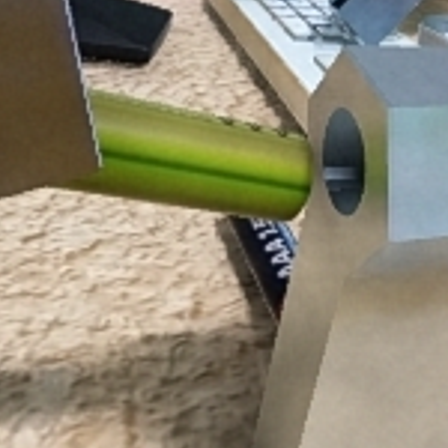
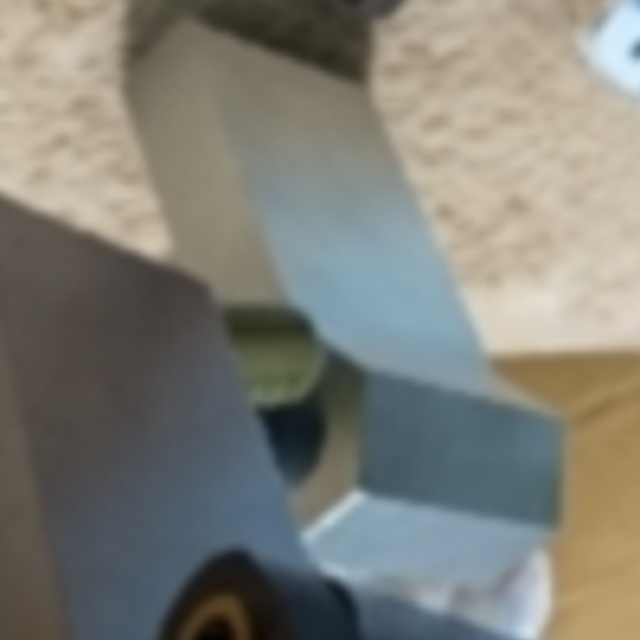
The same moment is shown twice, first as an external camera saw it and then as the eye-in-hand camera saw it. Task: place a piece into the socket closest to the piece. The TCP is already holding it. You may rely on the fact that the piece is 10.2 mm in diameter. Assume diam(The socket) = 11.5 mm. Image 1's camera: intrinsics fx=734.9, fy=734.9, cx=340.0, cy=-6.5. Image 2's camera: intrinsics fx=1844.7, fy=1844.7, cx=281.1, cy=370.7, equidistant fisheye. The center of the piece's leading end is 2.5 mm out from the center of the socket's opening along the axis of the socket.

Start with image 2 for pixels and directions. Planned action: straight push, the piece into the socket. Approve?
No. Tilt the piece's rear end 10° toward the top of the picture and 11° to the far side, pivoting on its leading end. Move the piece 8.4 mm toward the bottom of the picture. Then guide it straight in.
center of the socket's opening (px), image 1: (342, 161)
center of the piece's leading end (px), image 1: (295, 178)
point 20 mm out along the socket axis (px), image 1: (155, 171)
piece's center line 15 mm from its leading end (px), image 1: (173, 155)
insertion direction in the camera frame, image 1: [0.92, 0.04, 0.40]
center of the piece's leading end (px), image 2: (284, 352)
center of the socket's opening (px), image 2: (286, 437)
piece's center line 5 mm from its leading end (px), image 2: (253, 353)
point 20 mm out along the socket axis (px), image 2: (135, 406)
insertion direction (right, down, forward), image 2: [0.72, 0.17, 0.67]
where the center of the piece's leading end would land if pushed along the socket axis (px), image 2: (302, 357)
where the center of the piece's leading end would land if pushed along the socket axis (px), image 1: (315, 176)
